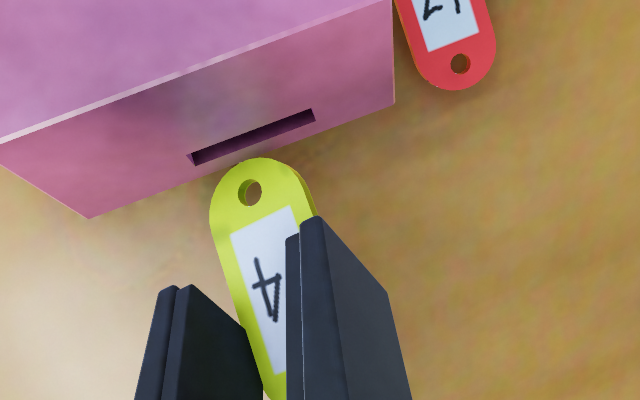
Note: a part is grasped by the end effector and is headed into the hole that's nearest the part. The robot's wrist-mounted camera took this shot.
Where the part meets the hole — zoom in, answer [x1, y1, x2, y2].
[120, 50, 370, 300]
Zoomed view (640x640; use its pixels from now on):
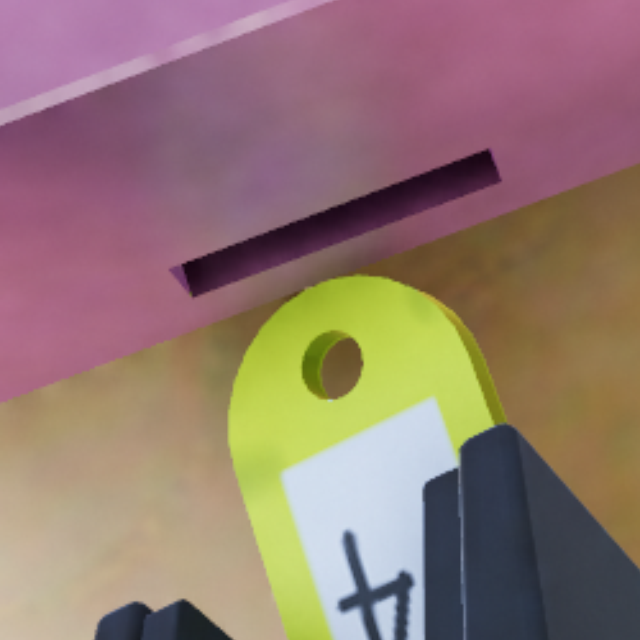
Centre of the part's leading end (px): [316, 292]
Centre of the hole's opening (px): [338, 224]
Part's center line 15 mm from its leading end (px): [376, 471]
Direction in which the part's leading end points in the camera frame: [-0.33, -0.90, 0.29]
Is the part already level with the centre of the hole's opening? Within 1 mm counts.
Yes
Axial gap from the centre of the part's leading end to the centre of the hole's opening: 0 mm
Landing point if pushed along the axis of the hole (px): [315, 292]
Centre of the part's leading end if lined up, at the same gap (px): [338, 225]
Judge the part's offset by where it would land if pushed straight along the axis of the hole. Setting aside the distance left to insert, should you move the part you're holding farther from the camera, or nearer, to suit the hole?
Nearer
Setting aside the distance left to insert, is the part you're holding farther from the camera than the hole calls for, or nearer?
Farther
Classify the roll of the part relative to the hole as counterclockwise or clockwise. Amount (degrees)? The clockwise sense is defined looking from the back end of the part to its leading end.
Counterclockwise, 19 deg
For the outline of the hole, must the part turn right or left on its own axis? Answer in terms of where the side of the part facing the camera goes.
Right
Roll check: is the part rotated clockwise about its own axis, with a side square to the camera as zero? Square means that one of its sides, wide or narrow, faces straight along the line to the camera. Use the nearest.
No
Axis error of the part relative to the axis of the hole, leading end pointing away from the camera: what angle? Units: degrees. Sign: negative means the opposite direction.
-2
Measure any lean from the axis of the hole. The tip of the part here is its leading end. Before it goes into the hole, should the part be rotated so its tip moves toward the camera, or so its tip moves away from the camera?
It should be rotated so its tip moves away from the camera.
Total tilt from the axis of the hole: 2 deg
